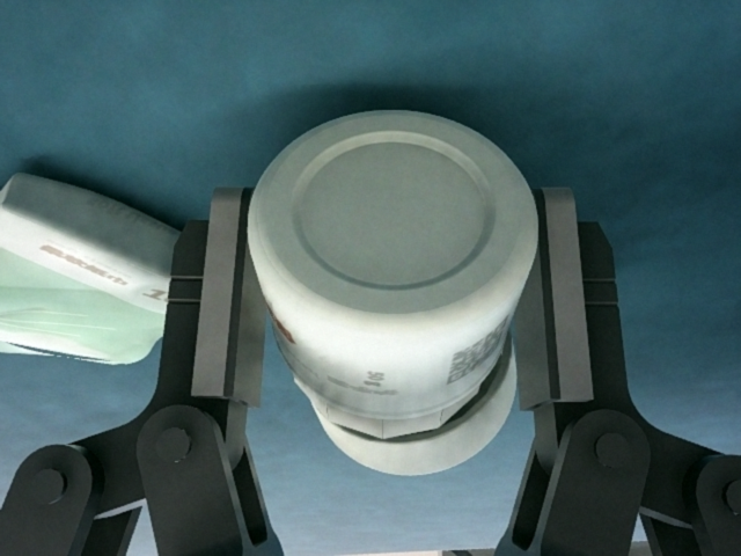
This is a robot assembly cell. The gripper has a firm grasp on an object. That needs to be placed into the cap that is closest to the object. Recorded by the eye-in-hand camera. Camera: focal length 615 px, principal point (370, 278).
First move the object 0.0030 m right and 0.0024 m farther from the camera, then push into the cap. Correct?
Not yet. Swing the object's rear end 9° left and 7° farther from the camera, pivoting on its leading end. Then make that move, and push it straight in.

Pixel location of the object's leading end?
(388, 339)

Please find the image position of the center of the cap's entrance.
(402, 341)

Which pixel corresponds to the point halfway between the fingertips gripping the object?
(391, 226)

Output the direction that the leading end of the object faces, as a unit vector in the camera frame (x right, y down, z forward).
[0.01, 0.54, 0.84]

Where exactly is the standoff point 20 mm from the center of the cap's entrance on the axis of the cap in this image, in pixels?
(388, 294)

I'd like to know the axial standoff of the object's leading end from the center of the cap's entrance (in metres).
0.0064 m

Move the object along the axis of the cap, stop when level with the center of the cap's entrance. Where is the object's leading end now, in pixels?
(393, 353)
